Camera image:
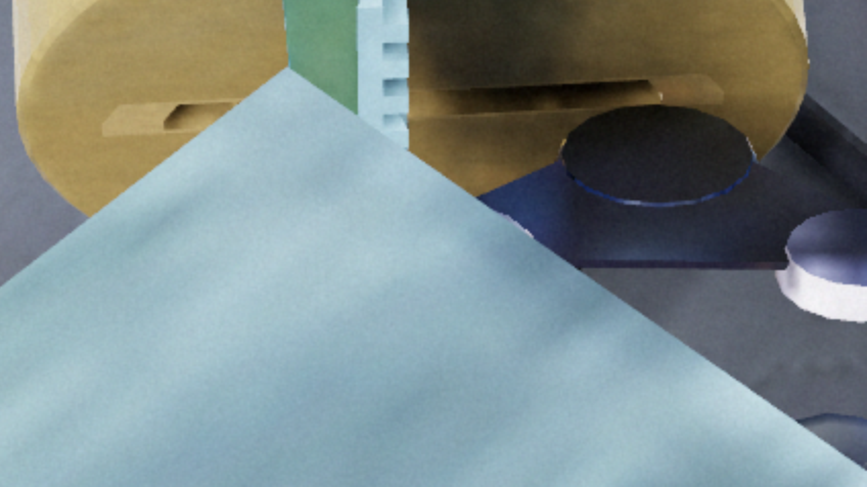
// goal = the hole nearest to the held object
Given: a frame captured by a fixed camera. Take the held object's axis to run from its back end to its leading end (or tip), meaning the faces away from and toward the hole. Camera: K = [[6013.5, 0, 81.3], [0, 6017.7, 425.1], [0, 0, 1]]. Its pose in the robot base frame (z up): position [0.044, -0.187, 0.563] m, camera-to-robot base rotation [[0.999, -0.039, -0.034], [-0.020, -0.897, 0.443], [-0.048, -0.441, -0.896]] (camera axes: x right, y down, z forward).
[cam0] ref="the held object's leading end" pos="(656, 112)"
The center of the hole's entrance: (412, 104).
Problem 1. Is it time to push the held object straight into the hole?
No. Tilt the held object's back end 3 degrees to the right and 30 degrees away from the viewer, pivoting on its leading end. Move the held object 21.4 mm to the left and 0.8 mm away from the viewer. Then guide it straight in.

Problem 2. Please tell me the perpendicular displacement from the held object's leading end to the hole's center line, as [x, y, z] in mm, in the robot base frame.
[-21.3, -0.3, -2.0]

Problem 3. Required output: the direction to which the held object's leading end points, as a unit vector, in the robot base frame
[0.07, 0.87, -0.49]

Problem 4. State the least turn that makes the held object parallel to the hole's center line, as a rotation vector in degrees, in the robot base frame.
[29, 0, 5]

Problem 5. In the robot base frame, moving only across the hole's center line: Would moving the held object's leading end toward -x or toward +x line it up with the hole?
-x

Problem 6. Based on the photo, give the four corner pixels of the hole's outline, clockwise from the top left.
(162, 105), (663, 78), (661, 103), (164, 130)

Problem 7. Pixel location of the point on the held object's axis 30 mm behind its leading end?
(656, 299)

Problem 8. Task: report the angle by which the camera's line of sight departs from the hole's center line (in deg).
61 degrees

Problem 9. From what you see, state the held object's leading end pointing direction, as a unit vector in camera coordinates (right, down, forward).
[0.08, -0.57, 0.82]

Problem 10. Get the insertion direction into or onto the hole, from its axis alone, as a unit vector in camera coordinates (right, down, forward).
[-0.04, -0.90, 0.44]

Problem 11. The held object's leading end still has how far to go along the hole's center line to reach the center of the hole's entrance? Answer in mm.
3.2 mm

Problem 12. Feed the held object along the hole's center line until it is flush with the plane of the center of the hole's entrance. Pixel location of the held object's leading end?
(653, 80)

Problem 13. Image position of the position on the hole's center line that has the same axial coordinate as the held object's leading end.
(414, 136)

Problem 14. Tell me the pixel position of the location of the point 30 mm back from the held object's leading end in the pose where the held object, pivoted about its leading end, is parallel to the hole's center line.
(683, 417)
